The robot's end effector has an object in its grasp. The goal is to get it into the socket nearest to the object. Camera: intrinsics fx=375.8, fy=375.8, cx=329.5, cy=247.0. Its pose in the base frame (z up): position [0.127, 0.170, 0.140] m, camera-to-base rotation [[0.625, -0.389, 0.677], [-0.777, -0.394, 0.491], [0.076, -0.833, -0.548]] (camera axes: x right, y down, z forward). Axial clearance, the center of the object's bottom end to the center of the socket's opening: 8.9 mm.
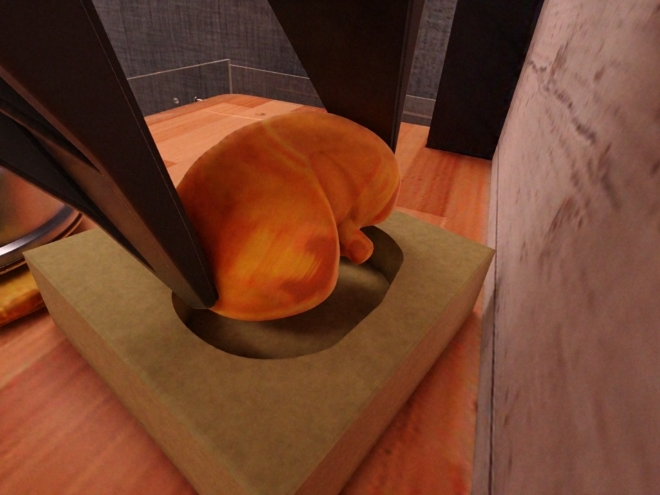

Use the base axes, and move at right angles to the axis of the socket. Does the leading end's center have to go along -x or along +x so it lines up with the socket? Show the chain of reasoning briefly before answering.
Move right ≈ 1.9 mm, along [0.67, -0.74, 0.00]
Move farther from the camera ≈ -6.5 mm, along [0.74, 0.67, 0.00]
x: 1.9 × 0.67 + -6.5 × 0.74 = -3.5 mm
So: -x
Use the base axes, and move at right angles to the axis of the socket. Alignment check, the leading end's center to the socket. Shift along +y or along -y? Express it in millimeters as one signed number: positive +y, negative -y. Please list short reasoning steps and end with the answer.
Move right ≈ 1.9 mm, along [0.67, -0.74, 0.00]
Move farther from the camera ≈ -6.5 mm, along [0.74, 0.67, 0.00]
y: 1.9 × -0.74 + -6.5 × 0.67 = -5.8 mm
So: -5.8
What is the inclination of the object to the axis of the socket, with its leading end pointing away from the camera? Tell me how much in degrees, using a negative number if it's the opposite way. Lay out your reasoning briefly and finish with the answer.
If it were straight, the object would be seen about 60° from end-on
It's seen about 48° from end-on
Its upper end leans 60 - 48 = 12° closer to the camera, so its leading end points farther from the camera
So: 12
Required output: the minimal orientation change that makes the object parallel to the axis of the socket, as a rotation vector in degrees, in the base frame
[-4, 13, 0]
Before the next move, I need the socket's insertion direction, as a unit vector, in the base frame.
[0.00, 0.00, -1.00]
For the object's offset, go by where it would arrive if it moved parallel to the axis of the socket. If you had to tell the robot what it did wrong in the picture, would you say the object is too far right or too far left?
I'd say it's too far left.
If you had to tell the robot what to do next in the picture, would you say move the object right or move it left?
I'd say move it right.
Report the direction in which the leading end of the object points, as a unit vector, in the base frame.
[0.23, 0.07, -0.97]
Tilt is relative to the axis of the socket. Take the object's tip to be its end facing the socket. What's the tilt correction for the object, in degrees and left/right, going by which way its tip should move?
6° left
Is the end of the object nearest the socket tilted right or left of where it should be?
right
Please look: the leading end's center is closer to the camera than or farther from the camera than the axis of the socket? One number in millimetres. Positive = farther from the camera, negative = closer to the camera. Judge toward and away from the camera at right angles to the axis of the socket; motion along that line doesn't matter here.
6.5
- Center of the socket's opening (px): (298, 264)
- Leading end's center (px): (292, 222)
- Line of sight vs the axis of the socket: 54°
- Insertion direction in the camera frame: [-0.08, 0.83, 0.55]
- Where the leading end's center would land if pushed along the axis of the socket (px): (291, 250)
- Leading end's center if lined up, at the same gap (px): (299, 235)
